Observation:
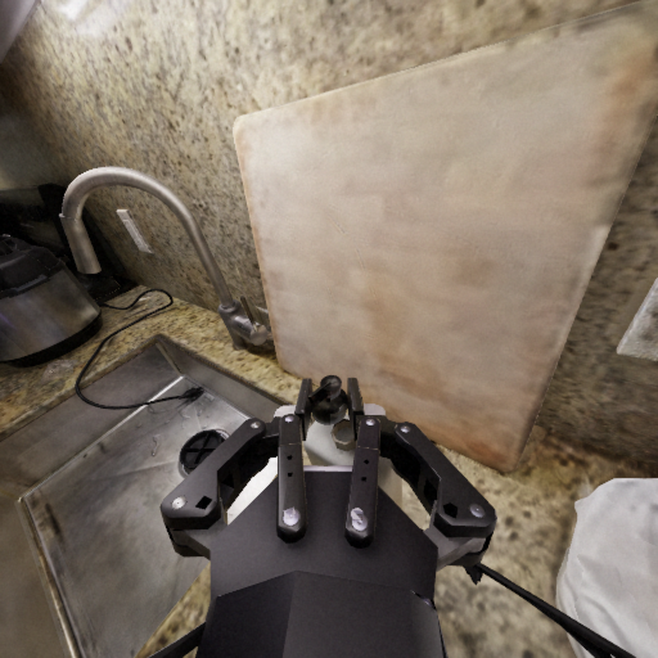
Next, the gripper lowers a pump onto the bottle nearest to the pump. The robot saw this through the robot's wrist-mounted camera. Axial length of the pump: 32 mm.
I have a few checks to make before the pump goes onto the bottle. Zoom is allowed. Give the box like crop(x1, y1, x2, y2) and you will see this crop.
crop(250, 360, 380, 490)
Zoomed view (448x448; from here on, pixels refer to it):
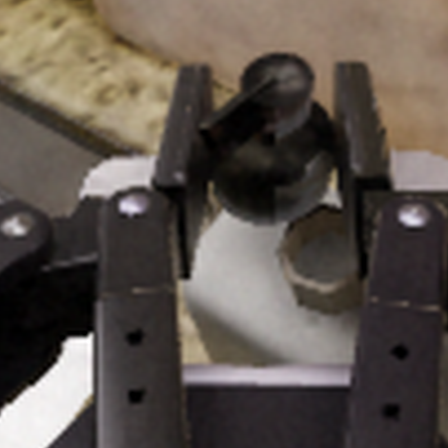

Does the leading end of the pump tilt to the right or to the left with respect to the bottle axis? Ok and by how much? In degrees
11° left

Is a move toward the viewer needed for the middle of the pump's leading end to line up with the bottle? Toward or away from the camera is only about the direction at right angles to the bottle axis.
Yes

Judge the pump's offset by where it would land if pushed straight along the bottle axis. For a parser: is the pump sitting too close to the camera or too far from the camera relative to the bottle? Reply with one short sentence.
It is too far from the camera.

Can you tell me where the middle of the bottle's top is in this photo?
(325,245)

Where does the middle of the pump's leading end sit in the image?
(271,175)

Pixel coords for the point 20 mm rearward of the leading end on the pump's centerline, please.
(275,113)

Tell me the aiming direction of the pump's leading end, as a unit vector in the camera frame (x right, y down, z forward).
[-0.03, 0.79, 0.61]

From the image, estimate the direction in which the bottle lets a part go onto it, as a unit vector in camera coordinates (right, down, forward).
[0.17, 0.79, 0.60]

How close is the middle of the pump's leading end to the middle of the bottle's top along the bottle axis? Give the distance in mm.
6.0 mm

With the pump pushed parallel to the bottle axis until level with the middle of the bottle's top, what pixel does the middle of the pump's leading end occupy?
(276,192)

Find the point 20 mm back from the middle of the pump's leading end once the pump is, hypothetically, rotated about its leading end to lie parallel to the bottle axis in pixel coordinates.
(254,113)
